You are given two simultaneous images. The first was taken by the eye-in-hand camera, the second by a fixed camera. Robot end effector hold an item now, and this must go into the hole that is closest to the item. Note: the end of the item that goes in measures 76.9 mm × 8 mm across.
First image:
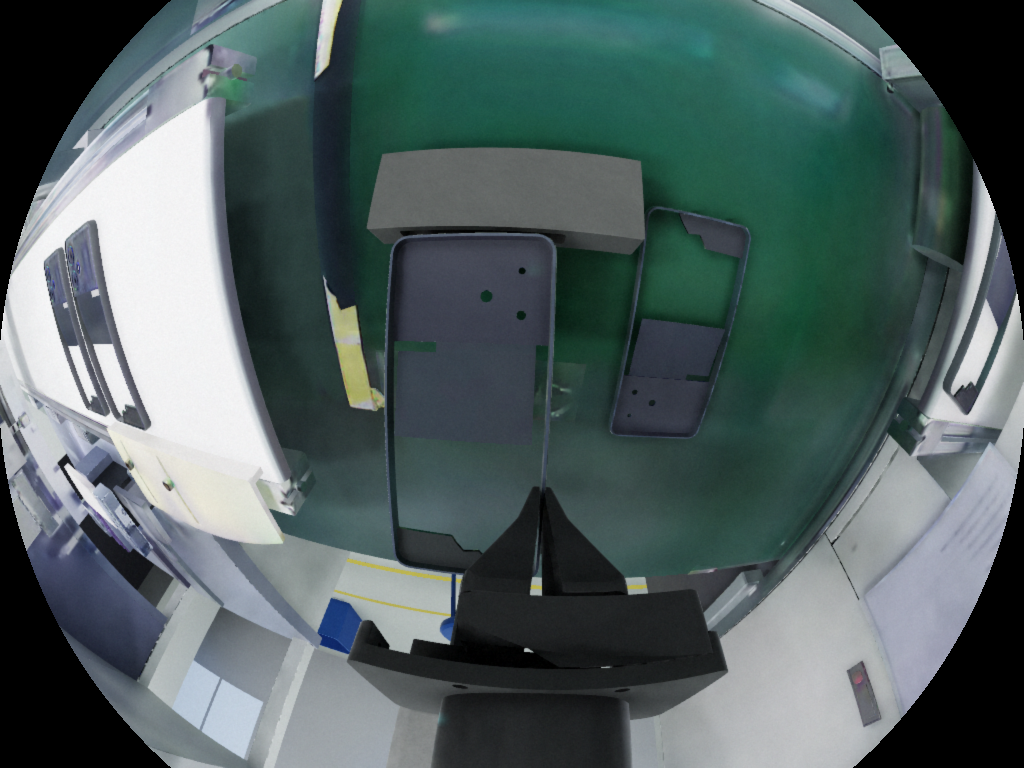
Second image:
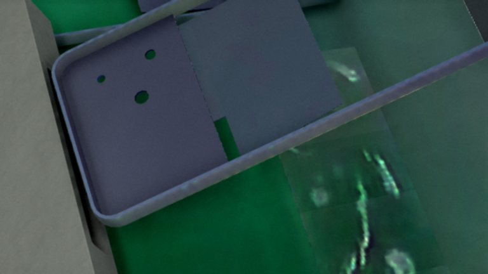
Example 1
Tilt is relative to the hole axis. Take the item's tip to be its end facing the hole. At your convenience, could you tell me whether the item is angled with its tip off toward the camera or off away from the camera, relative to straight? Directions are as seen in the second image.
Toward
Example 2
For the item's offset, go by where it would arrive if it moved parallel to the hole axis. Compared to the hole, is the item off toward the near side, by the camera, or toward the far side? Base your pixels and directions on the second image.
Toward the near side, 9.9 mm.
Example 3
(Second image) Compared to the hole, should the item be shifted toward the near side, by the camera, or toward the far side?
Toward the far side, 9.9 mm.
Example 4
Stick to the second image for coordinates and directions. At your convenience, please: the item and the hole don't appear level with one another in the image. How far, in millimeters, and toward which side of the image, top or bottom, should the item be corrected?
Toward the bottom, 4.6 mm
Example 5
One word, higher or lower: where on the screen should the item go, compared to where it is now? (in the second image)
lower
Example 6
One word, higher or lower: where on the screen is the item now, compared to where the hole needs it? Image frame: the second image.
higher
